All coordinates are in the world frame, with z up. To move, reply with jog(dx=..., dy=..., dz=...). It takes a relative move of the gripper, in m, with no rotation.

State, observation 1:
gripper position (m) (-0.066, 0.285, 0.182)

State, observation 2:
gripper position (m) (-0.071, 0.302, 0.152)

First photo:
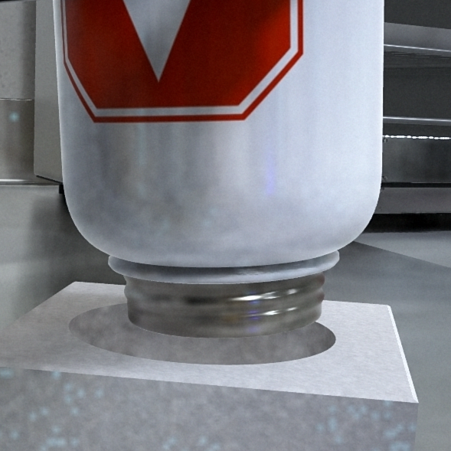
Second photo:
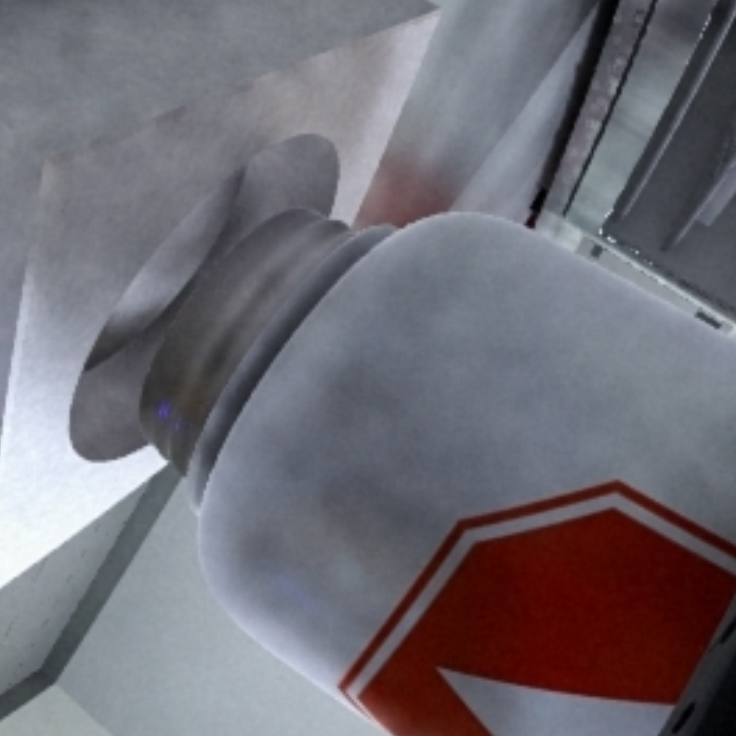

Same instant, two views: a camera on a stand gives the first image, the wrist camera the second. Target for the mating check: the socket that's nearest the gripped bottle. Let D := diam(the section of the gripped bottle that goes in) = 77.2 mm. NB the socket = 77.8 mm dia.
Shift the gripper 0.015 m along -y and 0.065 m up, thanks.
jog(dx=0.000, dy=-0.015, dz=0.065)

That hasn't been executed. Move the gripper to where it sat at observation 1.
jog(dx=0.005, dy=-0.017, dz=0.030)
